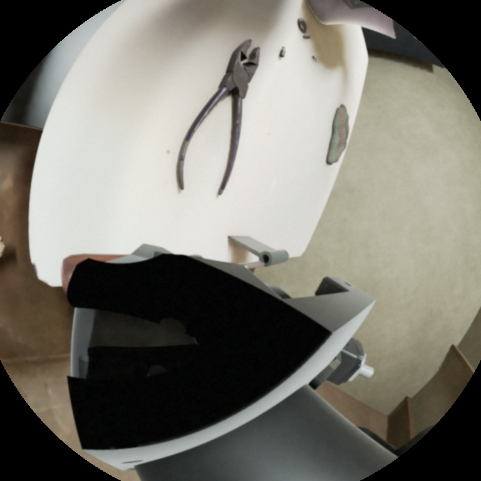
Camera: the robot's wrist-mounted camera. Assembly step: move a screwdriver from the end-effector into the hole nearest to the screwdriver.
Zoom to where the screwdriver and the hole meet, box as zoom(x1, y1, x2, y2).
zoom(230, 200, 330, 300)
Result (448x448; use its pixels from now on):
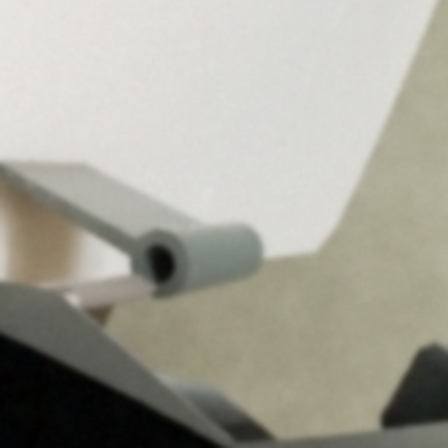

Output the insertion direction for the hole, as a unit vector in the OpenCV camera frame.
[0.61, 0.00, 0.79]

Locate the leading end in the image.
(154, 286)

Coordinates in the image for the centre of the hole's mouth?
(158, 263)

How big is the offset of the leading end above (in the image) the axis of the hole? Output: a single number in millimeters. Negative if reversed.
-6

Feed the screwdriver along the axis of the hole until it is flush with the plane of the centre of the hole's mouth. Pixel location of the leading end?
(154, 286)

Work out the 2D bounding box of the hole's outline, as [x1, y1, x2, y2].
[141, 244, 175, 283]

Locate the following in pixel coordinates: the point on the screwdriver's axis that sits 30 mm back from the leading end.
(90, 293)

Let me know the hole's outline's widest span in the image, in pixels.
40 px

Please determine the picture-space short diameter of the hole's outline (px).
34 px

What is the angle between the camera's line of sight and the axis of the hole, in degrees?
30°

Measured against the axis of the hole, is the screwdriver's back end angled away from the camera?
no

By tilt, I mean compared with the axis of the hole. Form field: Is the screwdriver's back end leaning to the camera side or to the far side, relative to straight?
The back end leans 2° to the camera side.

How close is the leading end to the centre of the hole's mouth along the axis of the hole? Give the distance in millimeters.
0 mm

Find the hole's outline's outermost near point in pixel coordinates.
(175, 260)

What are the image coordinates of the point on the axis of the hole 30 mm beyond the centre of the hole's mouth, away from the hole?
(91, 274)

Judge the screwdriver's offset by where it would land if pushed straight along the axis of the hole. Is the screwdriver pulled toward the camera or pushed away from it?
pushed

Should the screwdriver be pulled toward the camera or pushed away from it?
pulled
